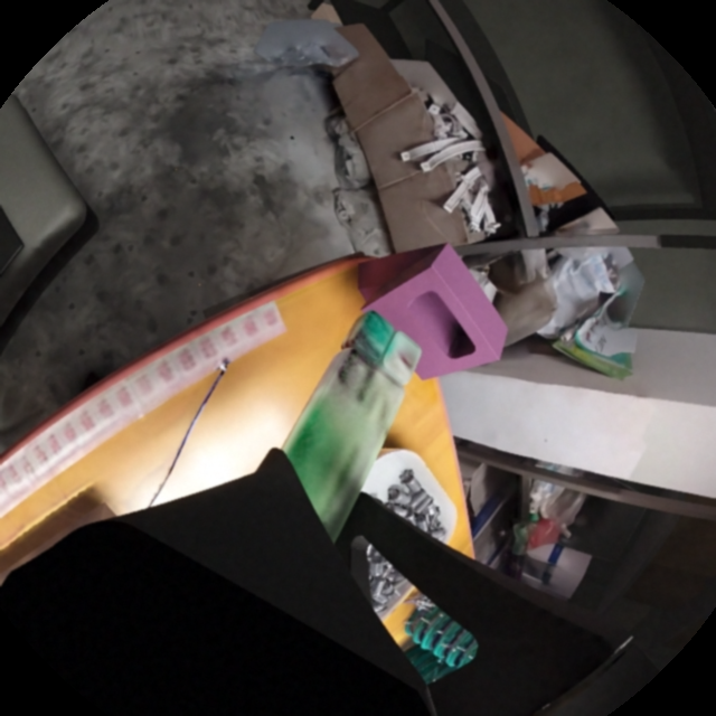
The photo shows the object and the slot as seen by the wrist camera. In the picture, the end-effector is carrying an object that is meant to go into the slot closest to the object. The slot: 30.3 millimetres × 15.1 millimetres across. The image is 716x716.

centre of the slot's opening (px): (442, 327)
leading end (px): (393, 331)
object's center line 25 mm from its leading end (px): (364, 388)
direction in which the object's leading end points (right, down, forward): [0.43, -0.79, 0.45]
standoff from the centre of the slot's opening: 0.010 m
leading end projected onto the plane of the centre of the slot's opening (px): (404, 315)
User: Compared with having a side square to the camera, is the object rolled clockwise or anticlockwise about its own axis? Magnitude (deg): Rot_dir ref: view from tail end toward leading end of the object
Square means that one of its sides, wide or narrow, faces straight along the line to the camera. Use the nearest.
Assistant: 22.6 degrees clockwise
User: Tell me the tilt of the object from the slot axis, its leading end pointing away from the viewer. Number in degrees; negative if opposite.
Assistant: -7.8
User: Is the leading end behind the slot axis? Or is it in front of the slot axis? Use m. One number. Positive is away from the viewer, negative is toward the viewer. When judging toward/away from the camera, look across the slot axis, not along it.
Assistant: 0.005
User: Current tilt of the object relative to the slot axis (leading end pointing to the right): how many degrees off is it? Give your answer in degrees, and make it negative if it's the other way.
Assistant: -6.8
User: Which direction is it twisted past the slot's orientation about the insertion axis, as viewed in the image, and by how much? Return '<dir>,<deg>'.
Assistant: counterclockwise,3.4
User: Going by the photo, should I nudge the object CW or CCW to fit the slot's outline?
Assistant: Nudge it 3.4° CW.
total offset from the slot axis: 0.016 m
